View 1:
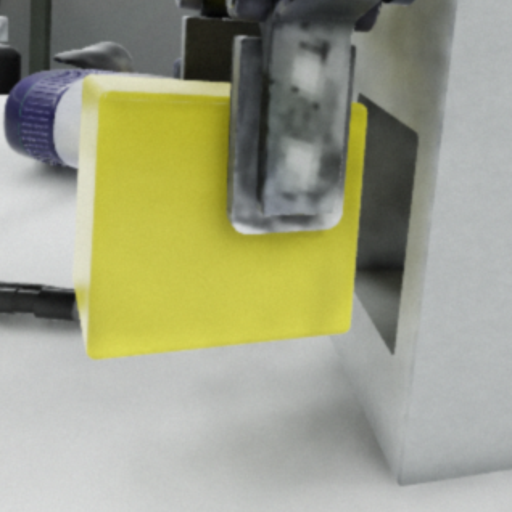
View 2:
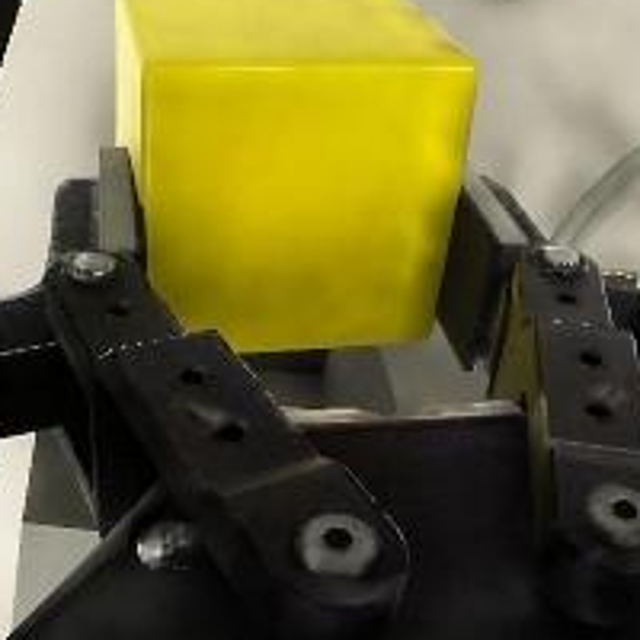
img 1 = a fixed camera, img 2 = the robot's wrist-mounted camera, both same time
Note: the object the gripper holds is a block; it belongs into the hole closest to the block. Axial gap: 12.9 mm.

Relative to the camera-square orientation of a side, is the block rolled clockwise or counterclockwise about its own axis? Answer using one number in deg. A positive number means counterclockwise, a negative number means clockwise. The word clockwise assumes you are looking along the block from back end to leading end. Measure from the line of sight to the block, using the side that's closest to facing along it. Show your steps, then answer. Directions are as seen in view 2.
Across its leading end, its midline runs from [125, 279] to [390, 267]
Square to the camera, that would run from [127, 261] to [396, 285]
So it's rolled about 14° counterclockwise
=> 14
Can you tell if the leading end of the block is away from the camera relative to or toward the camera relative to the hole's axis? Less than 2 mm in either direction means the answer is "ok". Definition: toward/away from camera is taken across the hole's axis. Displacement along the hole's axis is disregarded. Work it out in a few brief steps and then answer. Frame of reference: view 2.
View 2: leading end at [261, 274], hole at [247, 321]
View 1: leading end at [322, 197], hole at [374, 211]
Let g be the gap along the axis, d the offset away from view 2's camera, and s the offset to the right in view 2
s ≈ 0.6 mm
In view 2 it looks 8.9 mm out along the axis: 0.84 g + 0.54 d = 8.9
In view 1 it looks -3.3 mm across the axis (down is positive): 0.86 d - 0.5 s = -3.3
Solving: g = 12.8 mm, d = -3.5 mm
=> toward
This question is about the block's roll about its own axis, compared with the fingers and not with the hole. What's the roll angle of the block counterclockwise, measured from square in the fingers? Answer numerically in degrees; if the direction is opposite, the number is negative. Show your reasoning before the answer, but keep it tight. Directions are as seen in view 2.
Across its leading end, its midline runs from [125, 279] to [390, 267]
Square in the fingers, that would run from [125, 275] to [392, 271]
So it's rolled about 3° counterclockwise
=> 3
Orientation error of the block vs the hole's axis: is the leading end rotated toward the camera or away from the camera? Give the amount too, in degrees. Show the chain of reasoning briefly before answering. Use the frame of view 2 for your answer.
If it were straight, the block would be seen about 60° from end-on
It's seen about 58° from end-on
Its back end leans 60 - 58 = 2° toward the camera, so its leading end points away from the camera
=> away, 2°
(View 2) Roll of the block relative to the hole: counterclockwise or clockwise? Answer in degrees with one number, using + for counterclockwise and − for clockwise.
6
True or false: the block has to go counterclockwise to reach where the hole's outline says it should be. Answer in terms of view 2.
False.
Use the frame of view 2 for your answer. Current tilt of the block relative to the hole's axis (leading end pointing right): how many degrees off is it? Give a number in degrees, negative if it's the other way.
6
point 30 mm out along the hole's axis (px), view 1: [245, 212]
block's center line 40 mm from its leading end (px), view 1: [136, 200]
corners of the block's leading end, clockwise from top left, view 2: [116, 213], [354, 205], [433, 344], [137, 363]
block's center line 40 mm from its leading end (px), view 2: [278, 66]
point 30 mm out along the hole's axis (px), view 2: [278, 182]
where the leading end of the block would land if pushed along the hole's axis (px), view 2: [248, 331]
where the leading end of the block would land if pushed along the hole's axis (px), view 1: [376, 198]
